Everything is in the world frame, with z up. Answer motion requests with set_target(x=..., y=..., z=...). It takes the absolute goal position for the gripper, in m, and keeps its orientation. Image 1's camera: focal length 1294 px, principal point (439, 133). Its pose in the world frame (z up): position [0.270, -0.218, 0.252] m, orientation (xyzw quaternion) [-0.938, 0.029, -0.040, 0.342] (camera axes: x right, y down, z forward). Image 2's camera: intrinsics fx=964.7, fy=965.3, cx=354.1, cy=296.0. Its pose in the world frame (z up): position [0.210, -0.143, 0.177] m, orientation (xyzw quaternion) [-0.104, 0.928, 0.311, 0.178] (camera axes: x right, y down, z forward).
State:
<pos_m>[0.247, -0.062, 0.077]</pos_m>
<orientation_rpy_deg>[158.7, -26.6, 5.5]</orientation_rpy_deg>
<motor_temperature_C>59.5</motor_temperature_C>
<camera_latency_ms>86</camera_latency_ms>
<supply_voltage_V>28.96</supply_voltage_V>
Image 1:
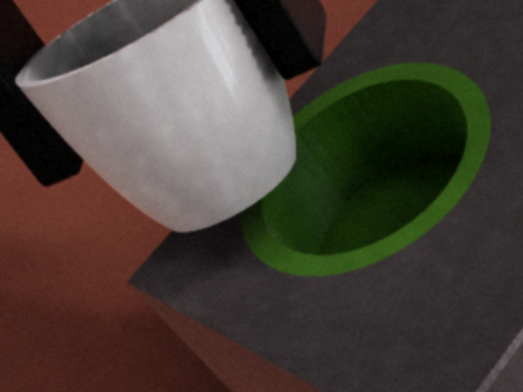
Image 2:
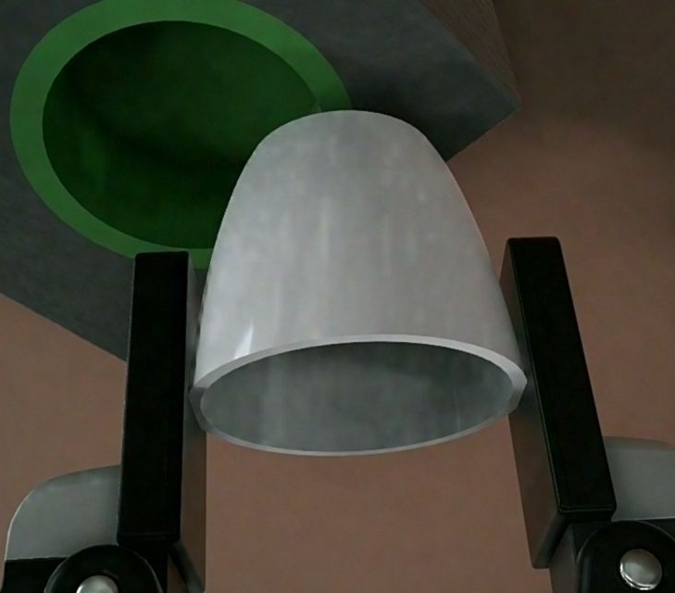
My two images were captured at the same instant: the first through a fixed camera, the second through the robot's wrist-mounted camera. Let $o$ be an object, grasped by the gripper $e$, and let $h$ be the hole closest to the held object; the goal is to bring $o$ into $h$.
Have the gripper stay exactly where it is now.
set_target(x=0.247, y=-0.062, z=0.077)
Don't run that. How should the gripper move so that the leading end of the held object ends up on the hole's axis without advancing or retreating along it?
set_target(x=0.267, y=-0.059, z=0.087)
